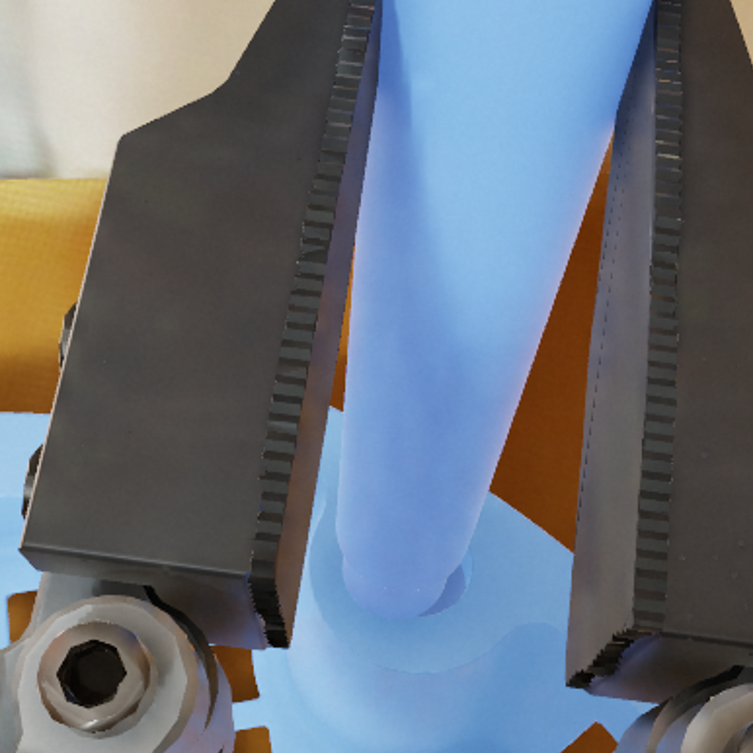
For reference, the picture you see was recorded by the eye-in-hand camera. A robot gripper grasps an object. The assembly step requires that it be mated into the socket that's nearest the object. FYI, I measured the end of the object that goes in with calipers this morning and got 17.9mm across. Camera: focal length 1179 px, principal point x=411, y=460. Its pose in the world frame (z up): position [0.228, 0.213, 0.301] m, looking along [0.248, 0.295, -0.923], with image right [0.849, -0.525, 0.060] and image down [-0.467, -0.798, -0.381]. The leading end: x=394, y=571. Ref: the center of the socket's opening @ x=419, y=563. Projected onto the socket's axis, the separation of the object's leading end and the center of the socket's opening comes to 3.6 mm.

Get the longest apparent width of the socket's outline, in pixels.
107 px
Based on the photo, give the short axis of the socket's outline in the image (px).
101 px
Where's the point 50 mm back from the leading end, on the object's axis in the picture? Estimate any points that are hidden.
x=420, y=442
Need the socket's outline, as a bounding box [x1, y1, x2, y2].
[366, 513, 472, 615]
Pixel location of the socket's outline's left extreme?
x=367, y=553
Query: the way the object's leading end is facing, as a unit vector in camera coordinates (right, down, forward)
[-0.08, 0.43, 0.90]
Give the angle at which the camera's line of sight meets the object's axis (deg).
21°
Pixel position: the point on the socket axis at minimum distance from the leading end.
x=421, y=557
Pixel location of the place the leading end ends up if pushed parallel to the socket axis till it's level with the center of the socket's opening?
x=393, y=577
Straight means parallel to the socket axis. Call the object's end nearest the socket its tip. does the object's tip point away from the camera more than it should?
no
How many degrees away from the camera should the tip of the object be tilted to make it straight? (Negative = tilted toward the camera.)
3°
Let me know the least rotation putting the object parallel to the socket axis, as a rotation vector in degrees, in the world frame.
[2, -3, 0]
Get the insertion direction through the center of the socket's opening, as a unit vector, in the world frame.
[0.00, 0.00, -1.00]
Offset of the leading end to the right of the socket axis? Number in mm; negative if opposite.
-4.1
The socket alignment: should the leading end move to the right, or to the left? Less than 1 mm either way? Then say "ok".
Right
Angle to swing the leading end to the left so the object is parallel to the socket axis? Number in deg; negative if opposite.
-1
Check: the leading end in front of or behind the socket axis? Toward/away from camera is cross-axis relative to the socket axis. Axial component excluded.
In front
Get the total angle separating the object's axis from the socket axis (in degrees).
3°
